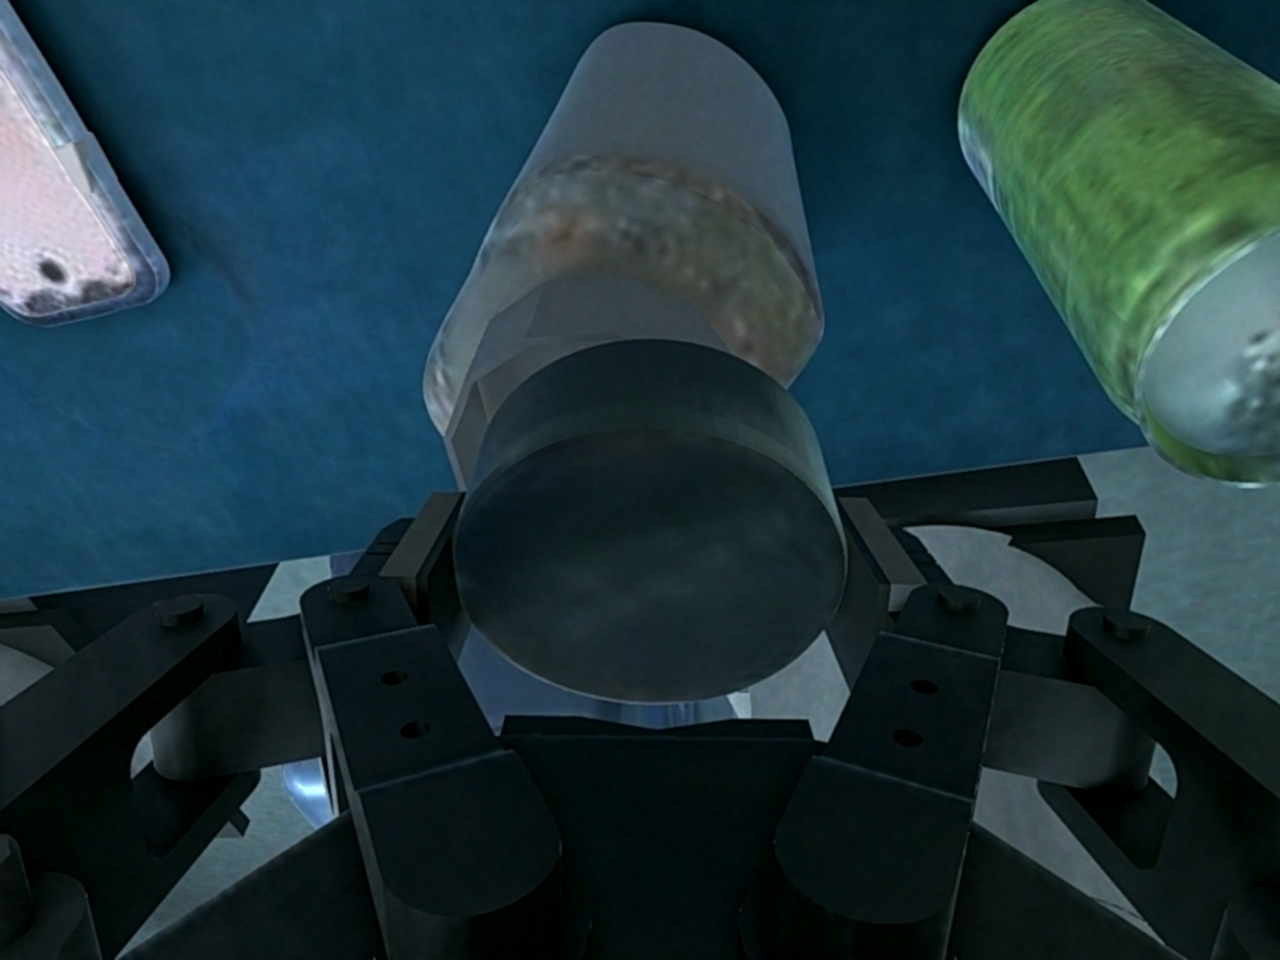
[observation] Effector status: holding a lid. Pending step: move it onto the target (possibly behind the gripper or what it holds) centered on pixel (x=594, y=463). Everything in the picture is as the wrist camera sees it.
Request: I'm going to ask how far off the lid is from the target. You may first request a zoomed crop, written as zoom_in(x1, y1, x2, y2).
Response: zoom_in(360, 120, 1110, 870)
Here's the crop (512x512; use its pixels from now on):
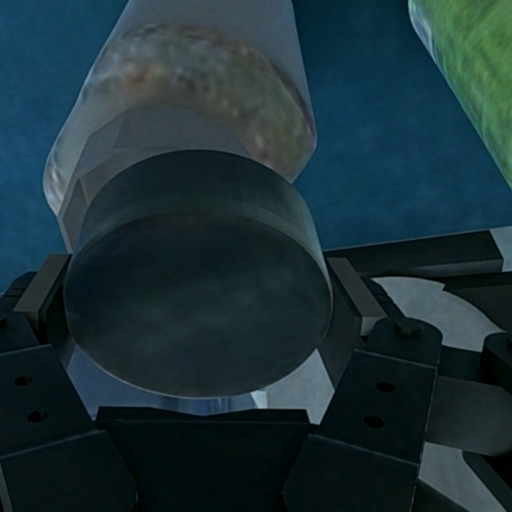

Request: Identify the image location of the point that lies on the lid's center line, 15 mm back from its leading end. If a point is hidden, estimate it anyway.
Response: [198, 291]

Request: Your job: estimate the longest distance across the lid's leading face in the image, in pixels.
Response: 236

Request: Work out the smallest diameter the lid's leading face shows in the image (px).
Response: 183

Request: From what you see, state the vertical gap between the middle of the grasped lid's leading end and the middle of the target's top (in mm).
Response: 6

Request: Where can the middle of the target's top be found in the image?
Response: [159, 234]

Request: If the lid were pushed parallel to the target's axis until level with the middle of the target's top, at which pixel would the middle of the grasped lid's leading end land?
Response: [199, 237]

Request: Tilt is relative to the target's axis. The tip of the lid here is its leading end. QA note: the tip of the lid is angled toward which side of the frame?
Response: Left

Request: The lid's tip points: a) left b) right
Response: a

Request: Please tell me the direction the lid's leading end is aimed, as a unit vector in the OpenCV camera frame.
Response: [0.01, -0.63, 0.78]

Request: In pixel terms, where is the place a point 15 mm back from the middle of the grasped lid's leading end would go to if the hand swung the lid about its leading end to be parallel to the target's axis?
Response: [193, 291]

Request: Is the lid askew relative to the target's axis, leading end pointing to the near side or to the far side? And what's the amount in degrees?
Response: 1° to the far side

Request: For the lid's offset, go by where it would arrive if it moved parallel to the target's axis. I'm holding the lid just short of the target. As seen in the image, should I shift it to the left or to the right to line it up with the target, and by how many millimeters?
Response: To the left, 11 mm

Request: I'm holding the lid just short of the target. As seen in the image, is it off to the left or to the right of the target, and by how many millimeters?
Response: To the right, 11 mm

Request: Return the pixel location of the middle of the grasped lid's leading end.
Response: [198, 251]

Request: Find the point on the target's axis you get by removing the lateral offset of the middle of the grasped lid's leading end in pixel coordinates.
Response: [157, 248]

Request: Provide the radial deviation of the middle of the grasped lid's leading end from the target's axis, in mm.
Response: 11
